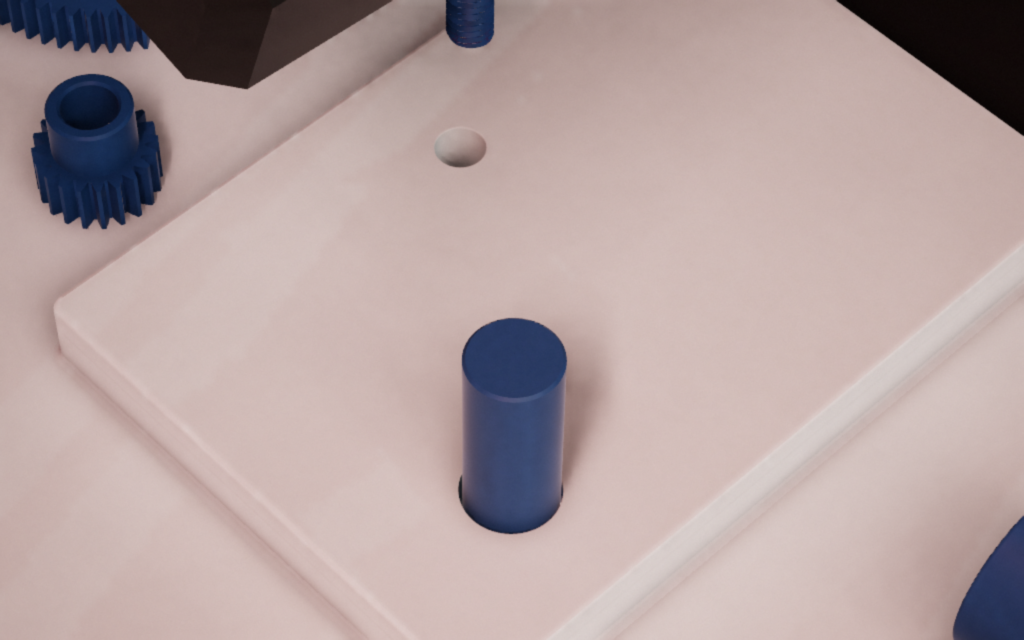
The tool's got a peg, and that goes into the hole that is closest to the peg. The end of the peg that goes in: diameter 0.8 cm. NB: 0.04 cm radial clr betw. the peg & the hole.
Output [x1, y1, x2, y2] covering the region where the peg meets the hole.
[320, 0, 630, 310]
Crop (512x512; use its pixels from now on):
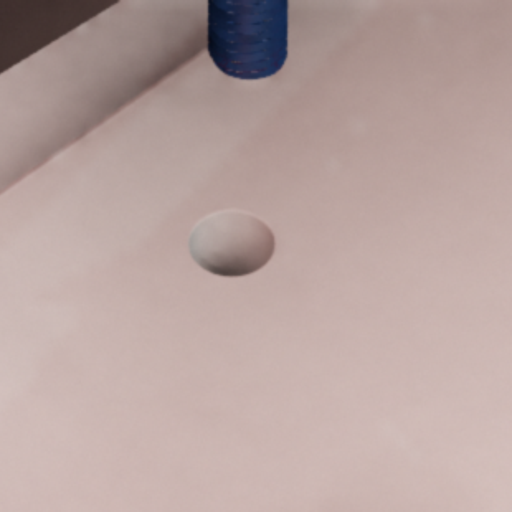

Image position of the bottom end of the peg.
[247, 53]

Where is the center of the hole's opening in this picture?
[231, 242]

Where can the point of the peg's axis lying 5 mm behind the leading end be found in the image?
[247, 16]

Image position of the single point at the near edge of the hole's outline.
[231, 275]

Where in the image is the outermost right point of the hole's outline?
[274, 242]

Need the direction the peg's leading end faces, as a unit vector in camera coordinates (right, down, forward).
[-0.02, 0.68, 0.73]

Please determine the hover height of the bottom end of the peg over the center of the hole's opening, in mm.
31.0

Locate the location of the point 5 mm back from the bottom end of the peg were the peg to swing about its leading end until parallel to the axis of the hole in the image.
[247, 20]

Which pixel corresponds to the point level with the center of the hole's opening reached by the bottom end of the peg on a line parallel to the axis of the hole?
[247, 250]

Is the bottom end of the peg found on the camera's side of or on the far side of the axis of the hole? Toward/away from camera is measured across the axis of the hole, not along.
Camera's side

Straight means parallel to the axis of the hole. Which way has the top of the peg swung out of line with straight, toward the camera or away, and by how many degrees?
Away from the camera, 6°

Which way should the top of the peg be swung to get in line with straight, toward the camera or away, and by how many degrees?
Toward the camera, 6°
